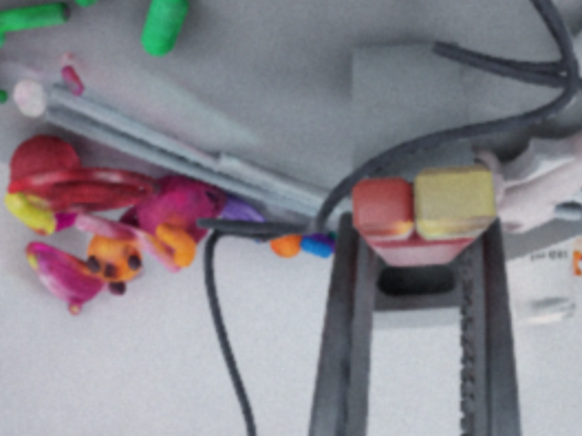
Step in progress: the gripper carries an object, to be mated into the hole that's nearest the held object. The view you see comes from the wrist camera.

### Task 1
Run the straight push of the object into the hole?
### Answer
Not yet. Swing the object's back end 12.3° further from the camera, pivoting on its leading end. Move the object 0.69 cm nearer to the camera. Then push it straight in.
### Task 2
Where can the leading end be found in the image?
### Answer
(419, 246)
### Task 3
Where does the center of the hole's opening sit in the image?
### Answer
(416, 272)
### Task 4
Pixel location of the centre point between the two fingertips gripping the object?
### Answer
(419, 239)
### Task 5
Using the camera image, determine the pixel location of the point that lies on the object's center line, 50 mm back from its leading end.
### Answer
(420, 225)
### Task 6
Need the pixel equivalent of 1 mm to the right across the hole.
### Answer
3.6
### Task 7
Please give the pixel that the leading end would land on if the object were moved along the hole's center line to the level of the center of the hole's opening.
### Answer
(419, 249)
